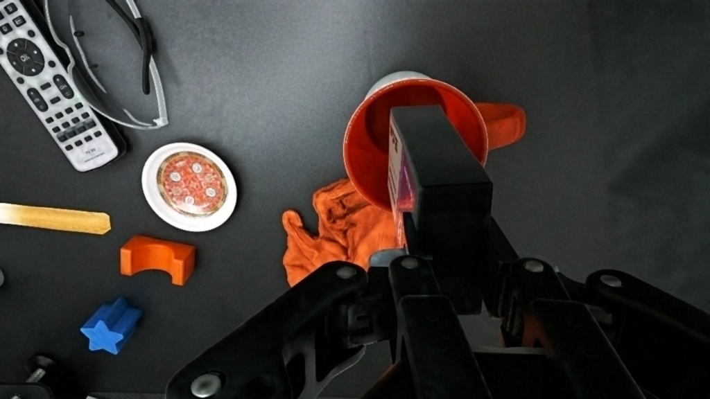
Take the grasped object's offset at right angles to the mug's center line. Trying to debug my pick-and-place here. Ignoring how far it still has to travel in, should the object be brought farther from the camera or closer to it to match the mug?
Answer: Farther
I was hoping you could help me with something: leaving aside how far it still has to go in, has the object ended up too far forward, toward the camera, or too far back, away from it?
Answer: forward
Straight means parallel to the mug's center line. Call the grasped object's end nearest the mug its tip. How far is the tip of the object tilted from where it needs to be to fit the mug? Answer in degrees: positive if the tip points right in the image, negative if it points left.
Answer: -2°
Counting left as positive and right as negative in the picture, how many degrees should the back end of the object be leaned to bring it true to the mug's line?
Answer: 2°
